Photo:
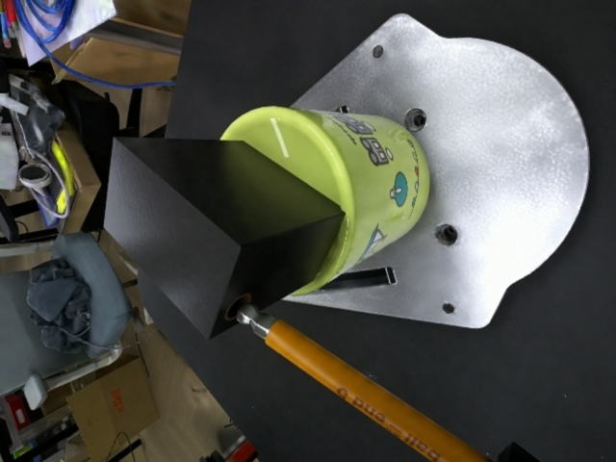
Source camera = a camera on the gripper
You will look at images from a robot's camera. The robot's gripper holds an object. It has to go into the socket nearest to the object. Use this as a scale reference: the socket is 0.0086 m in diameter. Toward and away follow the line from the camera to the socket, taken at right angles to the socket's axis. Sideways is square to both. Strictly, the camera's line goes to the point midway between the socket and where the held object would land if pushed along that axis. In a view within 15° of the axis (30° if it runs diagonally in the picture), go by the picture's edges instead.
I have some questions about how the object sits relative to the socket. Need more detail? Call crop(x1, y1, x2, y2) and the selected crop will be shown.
crop(210, 270, 310, 370)
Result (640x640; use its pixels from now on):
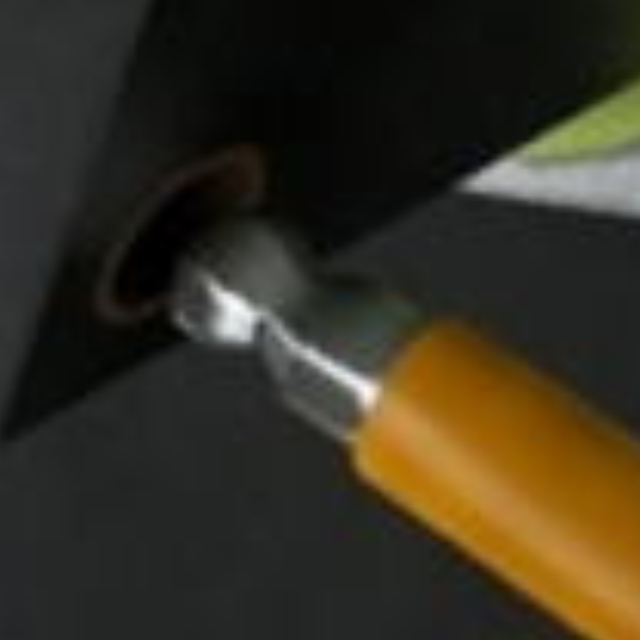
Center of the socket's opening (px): (183, 234)
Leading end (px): (203, 252)
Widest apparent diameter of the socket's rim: 190 px
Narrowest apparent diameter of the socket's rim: 72 px
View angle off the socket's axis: 67°
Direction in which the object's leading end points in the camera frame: [-0.83, -0.46, 0.31]
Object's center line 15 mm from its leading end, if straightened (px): (432, 477)
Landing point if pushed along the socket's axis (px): (174, 223)
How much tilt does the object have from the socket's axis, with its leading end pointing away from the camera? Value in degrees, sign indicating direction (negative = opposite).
-2
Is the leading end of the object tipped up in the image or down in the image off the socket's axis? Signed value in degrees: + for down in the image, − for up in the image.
9
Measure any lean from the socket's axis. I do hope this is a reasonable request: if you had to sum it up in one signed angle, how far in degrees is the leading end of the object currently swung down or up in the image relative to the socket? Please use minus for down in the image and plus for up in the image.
-9°
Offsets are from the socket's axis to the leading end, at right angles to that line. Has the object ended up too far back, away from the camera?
No
